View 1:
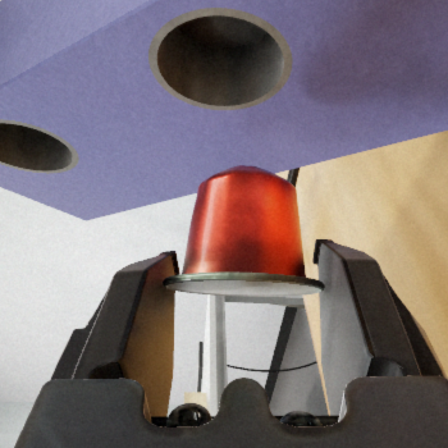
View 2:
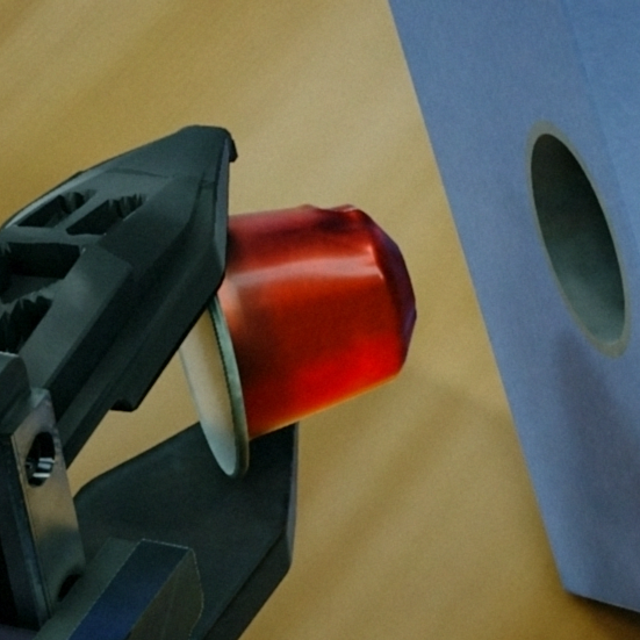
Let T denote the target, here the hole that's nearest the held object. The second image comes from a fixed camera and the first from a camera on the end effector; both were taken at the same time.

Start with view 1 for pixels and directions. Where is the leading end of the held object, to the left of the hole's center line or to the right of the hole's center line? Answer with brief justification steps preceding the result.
Leading end at [246, 174], hole at [220, 67]
Gap along the axis ≈ 19.6 mm
Pushed straight in, it lands at [247, 98]
Its miss has a component of 27.7 px to the right
Scale that way ≈ 4.32 px/mm
Offset = 27.7 / 4.32 = 6.4 mm
Answer: Right

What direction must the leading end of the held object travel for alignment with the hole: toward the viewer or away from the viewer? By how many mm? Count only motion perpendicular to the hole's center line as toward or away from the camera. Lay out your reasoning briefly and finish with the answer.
View 1: leading end at [246, 174], hole at [220, 67]
View 2: leading end at [403, 283], hole at [577, 239]
Let g be the gap along the axis, d the offset away from view 1's camera, and s the offset to the right in view 1
s ≈ 6.4 mm
In view 1 it looks 21.9 mm out along the axis: 0.79 g + 0.62 d - 0.02 s = 21.9
In view 2 it looks -1.7 mm across the axis (down is positive): -0.63 d + 0.78 s = -1.7
Solving: g = 19.5 mm, d = 10.6 mm
Answer: 10.6 mm toward

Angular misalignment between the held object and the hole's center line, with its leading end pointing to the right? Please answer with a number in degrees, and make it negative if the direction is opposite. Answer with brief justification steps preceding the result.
Leading end at [246, 174]
20 mm back along its center line: [244, 258]
If it were straight, that would be at [245, 256]
The difference has a component of 0.5 px to the left
At about 4.33 px/mm, that's 0.5 / 4.33 = 0.1 mm
Its rear end leans asin(0.1 / 20) = 0° that way
Answer: 0

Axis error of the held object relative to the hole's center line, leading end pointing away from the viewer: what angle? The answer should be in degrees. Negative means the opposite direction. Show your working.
If it were straight, the held object would be seen about 64° from end-on
It's seen about 70° from end-on
Its rear end leans 70 - 64 = 6° away from the viewer, so its leading end points toward the viewer
Answer: -6

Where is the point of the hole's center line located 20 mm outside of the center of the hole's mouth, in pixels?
[218, 151]

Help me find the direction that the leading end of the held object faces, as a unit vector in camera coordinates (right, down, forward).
[0.03, -1.00, 0.06]

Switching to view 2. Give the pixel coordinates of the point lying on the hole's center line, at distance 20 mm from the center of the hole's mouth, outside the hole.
[430, 288]

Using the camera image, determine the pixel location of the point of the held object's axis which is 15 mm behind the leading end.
[289, 312]

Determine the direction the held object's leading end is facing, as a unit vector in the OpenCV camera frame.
[0.95, -0.25, 0.17]

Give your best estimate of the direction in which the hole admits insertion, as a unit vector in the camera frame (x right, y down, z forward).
[0.92, -0.32, 0.25]

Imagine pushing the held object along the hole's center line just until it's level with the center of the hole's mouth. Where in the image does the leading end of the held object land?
[545, 235]

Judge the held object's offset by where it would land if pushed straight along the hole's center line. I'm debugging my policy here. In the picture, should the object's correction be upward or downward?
Downward

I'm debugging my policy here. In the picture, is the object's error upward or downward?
Upward
